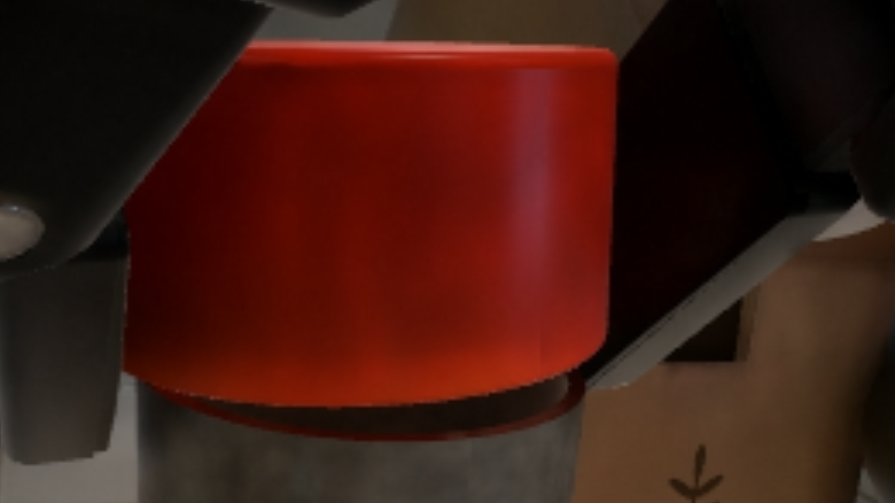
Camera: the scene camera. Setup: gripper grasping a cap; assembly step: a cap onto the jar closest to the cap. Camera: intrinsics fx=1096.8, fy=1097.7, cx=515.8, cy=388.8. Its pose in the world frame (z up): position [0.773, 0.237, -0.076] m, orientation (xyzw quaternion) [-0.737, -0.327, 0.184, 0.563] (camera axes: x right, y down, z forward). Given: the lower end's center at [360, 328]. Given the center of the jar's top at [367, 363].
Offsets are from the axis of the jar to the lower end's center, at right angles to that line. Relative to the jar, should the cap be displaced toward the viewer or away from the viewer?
Toward the viewer
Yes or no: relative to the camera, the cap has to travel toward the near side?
Yes
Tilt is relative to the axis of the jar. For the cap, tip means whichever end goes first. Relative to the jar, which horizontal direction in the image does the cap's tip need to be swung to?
Left
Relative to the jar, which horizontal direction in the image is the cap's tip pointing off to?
Right
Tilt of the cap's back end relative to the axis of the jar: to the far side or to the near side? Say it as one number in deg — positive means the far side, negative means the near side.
0
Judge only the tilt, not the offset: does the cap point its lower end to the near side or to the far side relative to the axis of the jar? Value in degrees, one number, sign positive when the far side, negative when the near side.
0
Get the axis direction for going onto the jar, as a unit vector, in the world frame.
[0.00, 0.00, -1.00]
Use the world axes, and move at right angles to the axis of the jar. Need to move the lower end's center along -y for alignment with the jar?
yes
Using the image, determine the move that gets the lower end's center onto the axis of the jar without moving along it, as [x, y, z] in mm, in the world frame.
[2.2, -0.8, 0.0]
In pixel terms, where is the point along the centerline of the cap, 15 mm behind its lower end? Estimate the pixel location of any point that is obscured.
[355, 152]
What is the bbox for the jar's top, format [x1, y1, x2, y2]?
[134, 308, 586, 442]
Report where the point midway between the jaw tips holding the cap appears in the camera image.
[329, 331]
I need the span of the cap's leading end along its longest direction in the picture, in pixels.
505
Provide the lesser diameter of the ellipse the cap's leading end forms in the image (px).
132
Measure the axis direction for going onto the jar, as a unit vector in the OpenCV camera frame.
[-0.10, 0.95, 0.30]
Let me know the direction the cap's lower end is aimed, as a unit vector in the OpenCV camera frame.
[-0.01, 0.95, 0.31]
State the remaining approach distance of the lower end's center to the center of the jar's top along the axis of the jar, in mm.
2 mm
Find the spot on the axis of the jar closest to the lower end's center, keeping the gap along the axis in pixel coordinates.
[369, 336]
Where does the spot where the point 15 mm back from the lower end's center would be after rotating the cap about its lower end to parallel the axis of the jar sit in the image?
[370, 153]
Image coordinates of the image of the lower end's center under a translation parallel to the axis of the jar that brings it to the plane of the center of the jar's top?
[359, 355]
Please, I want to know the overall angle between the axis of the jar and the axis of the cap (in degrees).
5
